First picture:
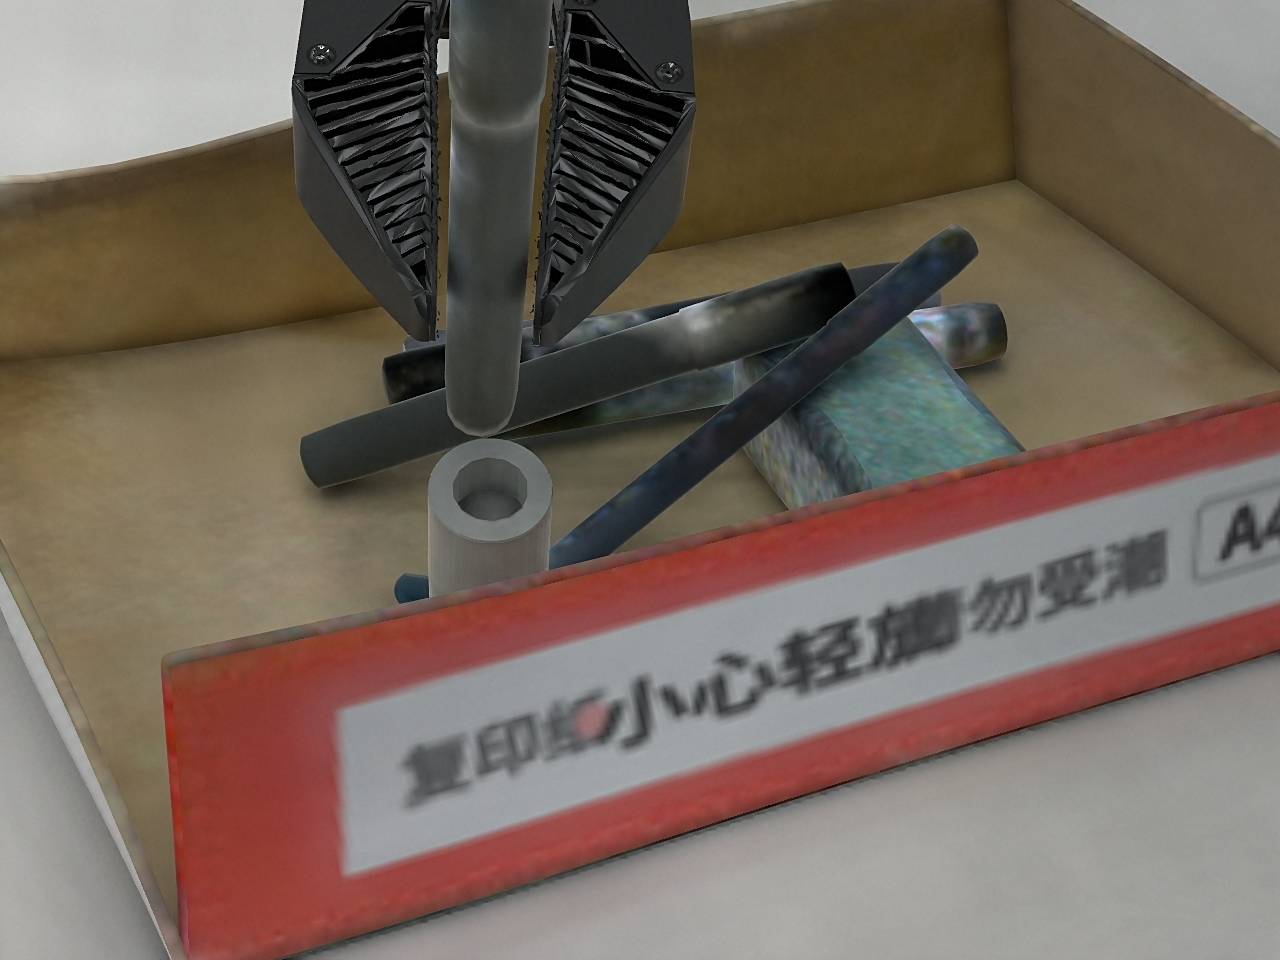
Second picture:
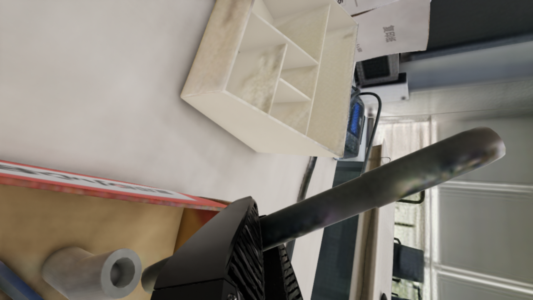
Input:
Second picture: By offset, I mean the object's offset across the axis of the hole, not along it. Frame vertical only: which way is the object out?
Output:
Toward the bottom
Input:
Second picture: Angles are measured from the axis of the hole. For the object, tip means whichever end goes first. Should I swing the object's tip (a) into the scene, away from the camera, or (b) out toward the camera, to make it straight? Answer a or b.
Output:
a
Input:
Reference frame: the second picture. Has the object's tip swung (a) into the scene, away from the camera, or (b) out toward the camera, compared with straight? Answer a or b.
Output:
b
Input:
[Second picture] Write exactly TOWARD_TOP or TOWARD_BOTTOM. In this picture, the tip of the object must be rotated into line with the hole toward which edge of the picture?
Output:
TOWARD_TOP
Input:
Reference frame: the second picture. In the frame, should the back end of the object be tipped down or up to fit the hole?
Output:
down
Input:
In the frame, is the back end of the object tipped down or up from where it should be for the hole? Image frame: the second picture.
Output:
up
